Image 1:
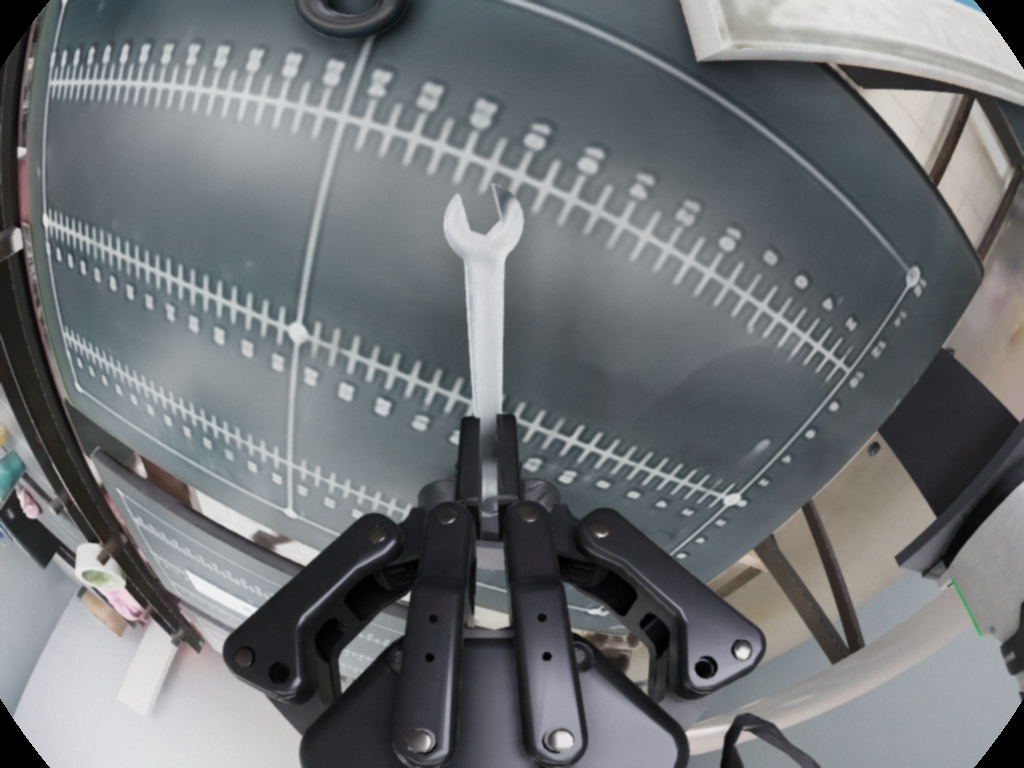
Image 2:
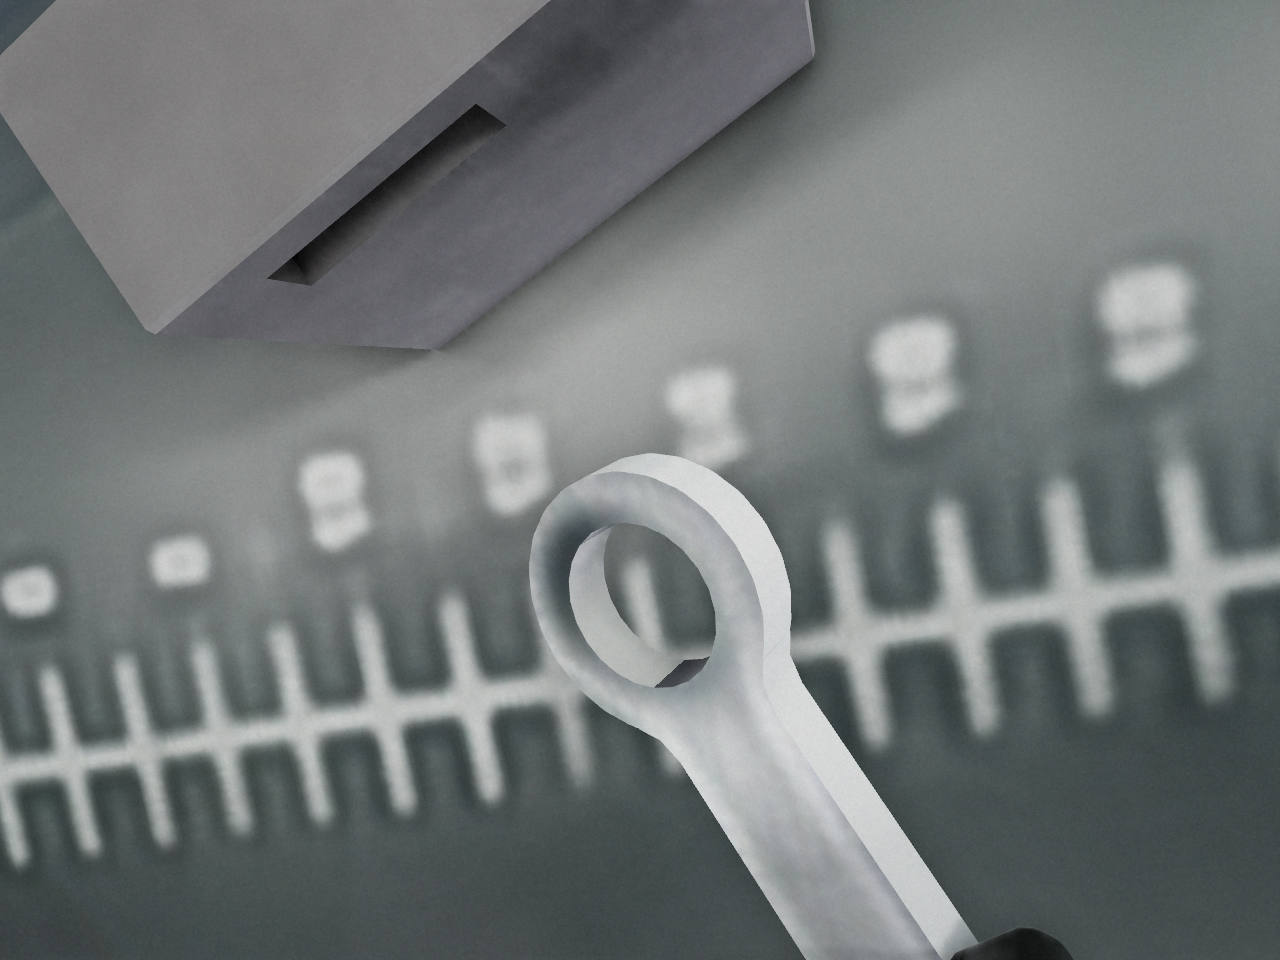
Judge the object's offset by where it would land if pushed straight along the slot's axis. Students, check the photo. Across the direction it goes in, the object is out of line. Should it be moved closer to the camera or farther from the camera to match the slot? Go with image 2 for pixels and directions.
Farther
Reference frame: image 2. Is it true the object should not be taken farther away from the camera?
No
